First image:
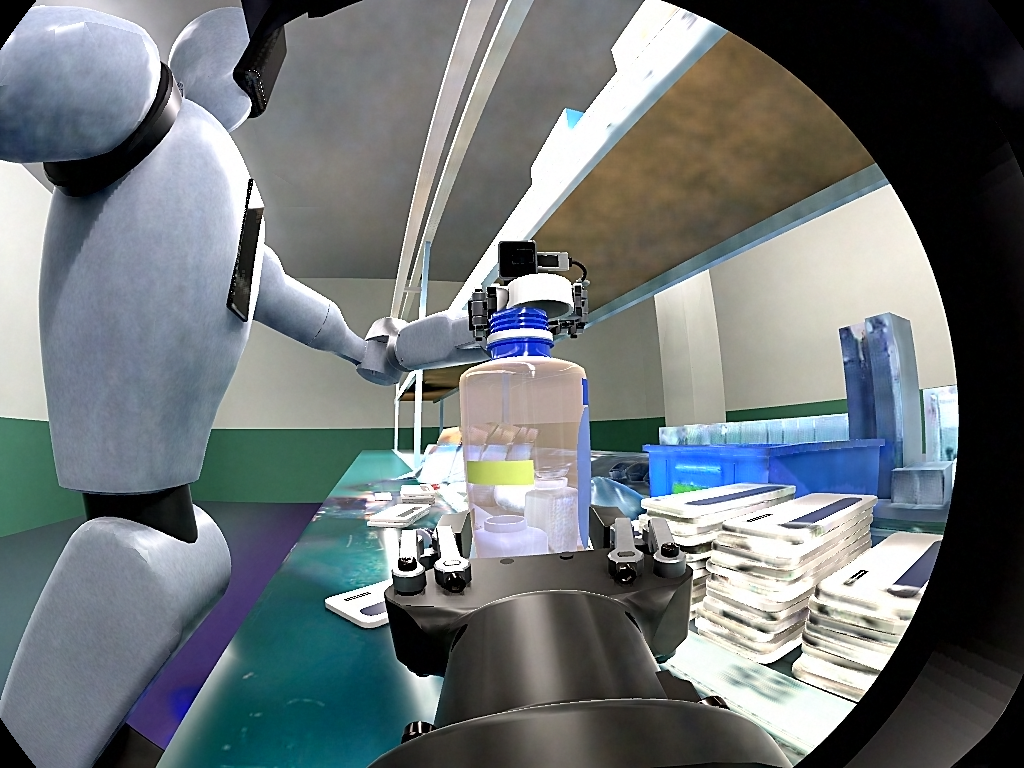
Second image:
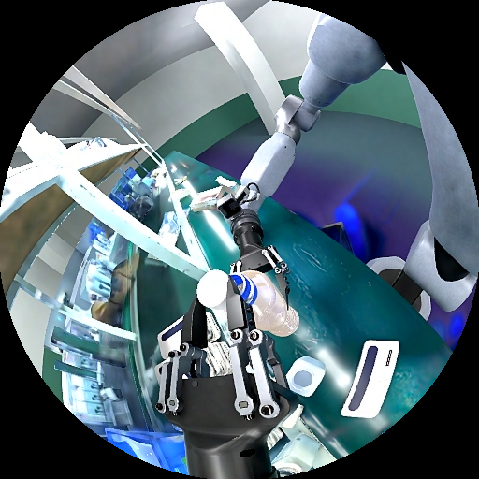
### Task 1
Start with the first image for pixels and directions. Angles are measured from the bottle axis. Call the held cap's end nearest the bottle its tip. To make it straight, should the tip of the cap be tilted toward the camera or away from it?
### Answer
The tip should be tilted 4.2° away from the camera.

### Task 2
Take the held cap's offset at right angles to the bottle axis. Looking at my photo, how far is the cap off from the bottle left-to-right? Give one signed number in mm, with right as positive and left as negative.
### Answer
+11.9 mm

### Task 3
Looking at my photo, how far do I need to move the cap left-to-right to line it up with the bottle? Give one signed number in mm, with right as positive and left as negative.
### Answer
-11.9 mm

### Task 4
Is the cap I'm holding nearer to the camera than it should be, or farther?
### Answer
It's farther than it should be.

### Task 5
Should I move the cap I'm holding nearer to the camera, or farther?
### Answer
I should move it nearer.
